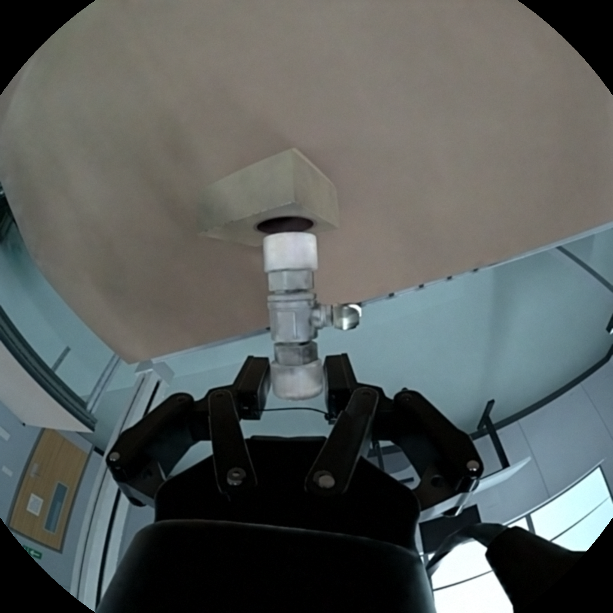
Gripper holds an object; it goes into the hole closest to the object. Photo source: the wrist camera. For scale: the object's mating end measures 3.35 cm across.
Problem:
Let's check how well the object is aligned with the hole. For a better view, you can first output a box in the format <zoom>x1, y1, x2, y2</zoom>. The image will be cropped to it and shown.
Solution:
<zoom>170, 160, 430, 420</zoom>
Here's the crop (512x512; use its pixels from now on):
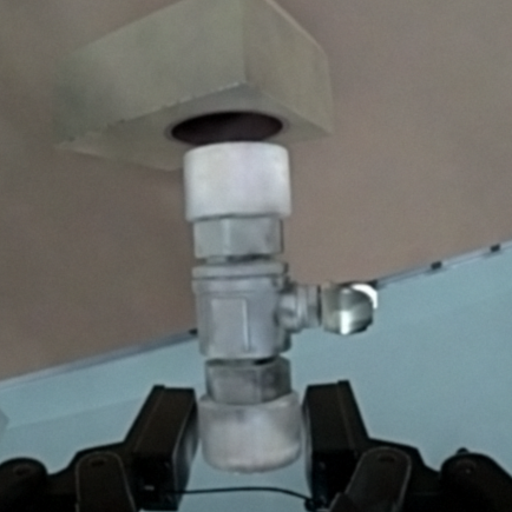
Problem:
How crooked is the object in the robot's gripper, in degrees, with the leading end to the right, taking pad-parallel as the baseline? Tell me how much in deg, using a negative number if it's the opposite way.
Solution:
-1.0
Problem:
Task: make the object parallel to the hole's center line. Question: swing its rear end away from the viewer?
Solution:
no
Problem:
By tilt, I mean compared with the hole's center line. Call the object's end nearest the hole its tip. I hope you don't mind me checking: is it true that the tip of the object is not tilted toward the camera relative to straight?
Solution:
No
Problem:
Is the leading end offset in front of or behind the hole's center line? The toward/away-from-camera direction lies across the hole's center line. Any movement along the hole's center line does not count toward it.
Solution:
behind
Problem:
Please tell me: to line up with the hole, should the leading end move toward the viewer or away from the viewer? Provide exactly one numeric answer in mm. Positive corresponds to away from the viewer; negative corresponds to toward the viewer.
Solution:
-3.8
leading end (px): (235, 154)
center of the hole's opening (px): (227, 130)
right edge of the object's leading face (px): (287, 152)
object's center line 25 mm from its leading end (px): (239, 230)
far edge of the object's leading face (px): (235, 164)
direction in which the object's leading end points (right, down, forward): [-0.05, -1.00, -0.05]
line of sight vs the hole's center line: 72.8°
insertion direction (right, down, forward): [-0.07, -1.00, -0.02]
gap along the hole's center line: 7.2 mm
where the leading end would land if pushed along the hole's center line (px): (234, 133)
